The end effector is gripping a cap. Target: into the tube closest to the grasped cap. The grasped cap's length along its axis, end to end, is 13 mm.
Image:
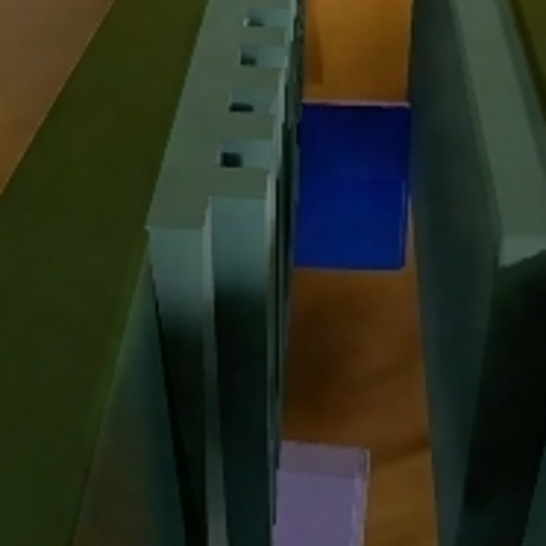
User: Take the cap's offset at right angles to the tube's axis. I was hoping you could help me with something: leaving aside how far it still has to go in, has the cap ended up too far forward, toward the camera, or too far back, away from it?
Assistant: back
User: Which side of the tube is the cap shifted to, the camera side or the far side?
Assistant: The far side, 3 mm.
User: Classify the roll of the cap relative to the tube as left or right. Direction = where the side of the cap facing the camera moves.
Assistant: Right
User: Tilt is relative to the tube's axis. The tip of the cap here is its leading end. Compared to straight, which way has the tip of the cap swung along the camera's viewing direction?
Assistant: Toward the camera
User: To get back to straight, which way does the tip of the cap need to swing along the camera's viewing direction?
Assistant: Away from the camera
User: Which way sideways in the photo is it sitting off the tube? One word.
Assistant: right
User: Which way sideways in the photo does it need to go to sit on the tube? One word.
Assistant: left
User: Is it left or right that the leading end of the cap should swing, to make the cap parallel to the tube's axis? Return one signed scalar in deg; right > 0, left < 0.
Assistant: -1
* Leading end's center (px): (344, 264)
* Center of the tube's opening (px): (302, 457)
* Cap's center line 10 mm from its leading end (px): (349, 137)
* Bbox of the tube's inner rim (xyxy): [240, 439, 363, 476]
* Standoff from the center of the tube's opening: 0.017 m
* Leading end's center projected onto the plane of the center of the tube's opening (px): (332, 441)
